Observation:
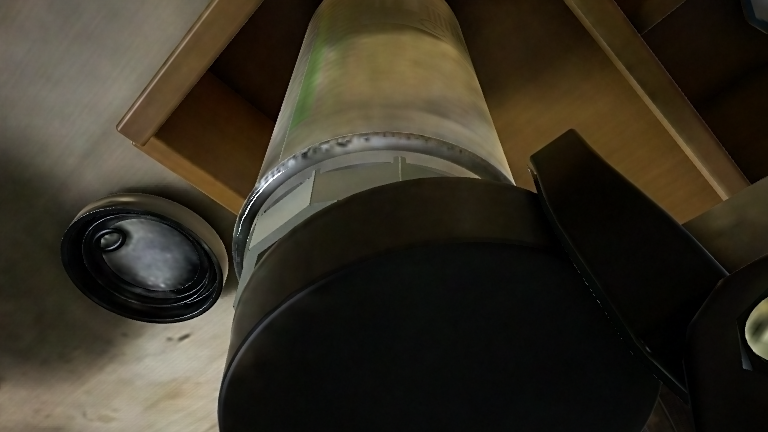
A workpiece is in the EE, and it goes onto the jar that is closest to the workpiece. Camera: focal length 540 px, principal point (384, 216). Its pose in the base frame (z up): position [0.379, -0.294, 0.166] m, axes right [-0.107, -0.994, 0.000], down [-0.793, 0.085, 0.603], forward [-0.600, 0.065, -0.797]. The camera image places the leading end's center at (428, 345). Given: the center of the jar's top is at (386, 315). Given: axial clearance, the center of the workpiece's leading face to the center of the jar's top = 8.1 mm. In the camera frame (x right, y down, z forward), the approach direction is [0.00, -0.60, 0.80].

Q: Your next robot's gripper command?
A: Swing the workpiece's back end 6° left and 5° away from the camera, pivoting on its leading end. Shift the workpiece 5.7 mm left and 2.8 mm away from the camera. Then push it straight on.

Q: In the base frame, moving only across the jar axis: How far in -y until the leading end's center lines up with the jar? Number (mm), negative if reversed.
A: -5.9

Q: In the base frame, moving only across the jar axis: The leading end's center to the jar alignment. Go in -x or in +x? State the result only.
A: -x

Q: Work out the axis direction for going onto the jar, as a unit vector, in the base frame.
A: [0.00, 0.00, -1.00]

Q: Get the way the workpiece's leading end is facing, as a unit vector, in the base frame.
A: [-0.09, 0.10, -0.99]

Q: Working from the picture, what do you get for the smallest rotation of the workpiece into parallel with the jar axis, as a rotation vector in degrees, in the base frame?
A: [-6, -5, 0]
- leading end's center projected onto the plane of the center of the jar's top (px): (425, 300)
